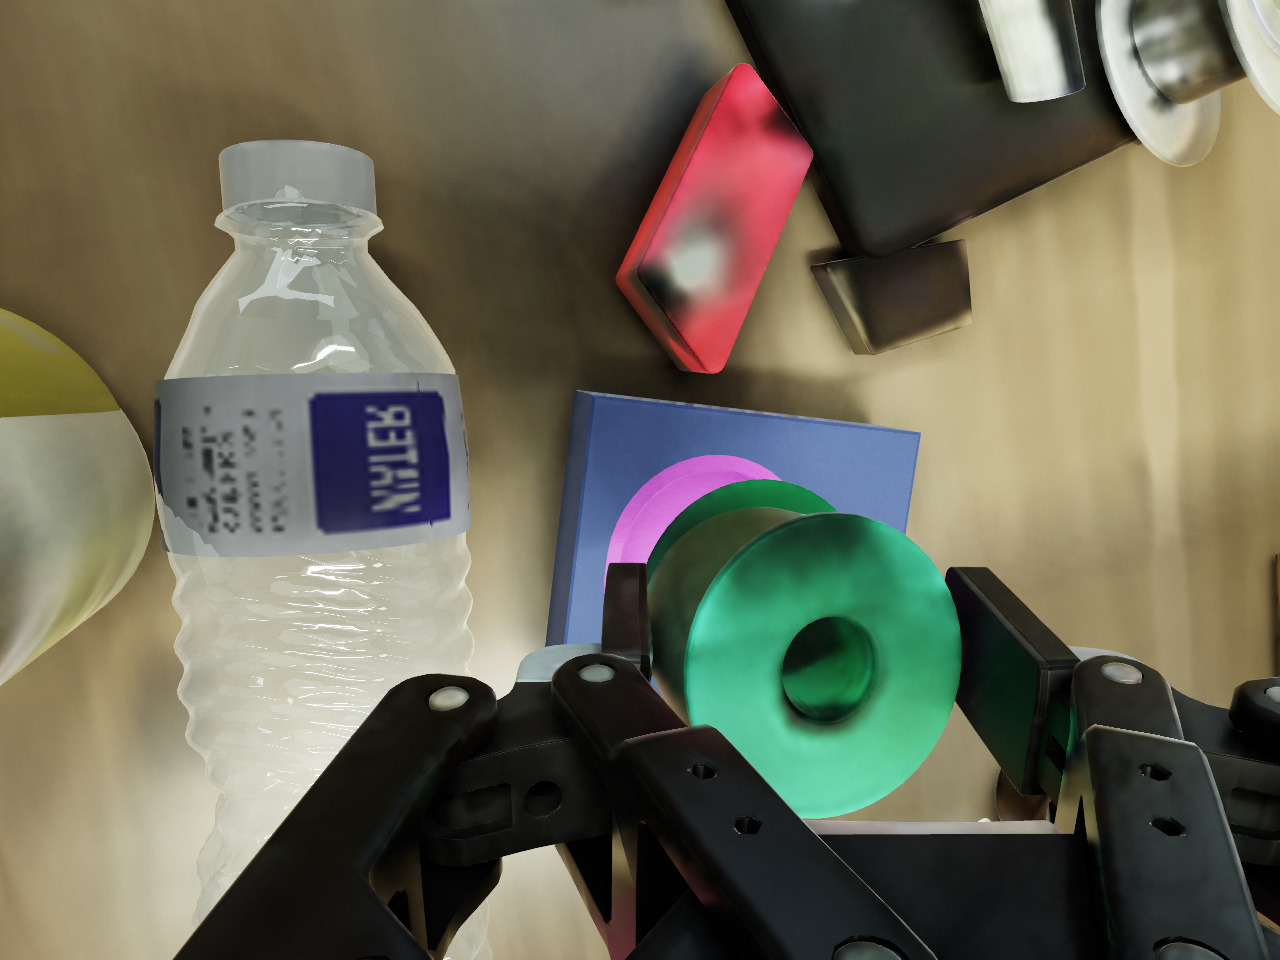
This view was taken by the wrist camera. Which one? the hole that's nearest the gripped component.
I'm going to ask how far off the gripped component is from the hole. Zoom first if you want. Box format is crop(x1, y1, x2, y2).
crop(460, 280, 930, 750)
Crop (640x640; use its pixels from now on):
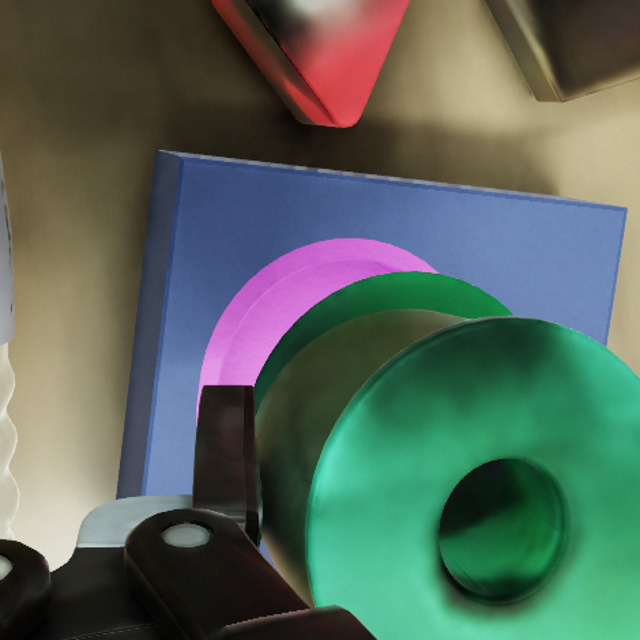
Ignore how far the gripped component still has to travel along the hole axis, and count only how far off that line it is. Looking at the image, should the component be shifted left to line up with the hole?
No
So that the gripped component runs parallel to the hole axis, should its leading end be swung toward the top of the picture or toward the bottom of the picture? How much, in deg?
0°
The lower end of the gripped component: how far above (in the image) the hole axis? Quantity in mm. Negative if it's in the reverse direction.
6.4
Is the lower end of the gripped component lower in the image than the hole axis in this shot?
no
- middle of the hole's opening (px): (343, 392)
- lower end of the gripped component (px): (401, 442)
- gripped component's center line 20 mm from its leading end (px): (454, 483)
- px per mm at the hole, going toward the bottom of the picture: 5.2
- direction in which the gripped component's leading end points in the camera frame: [-0.23, -0.14, 0.96]
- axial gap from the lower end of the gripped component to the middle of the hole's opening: 56.9 mm
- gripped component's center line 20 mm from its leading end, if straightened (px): (454, 482)
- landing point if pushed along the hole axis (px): (298, 362)
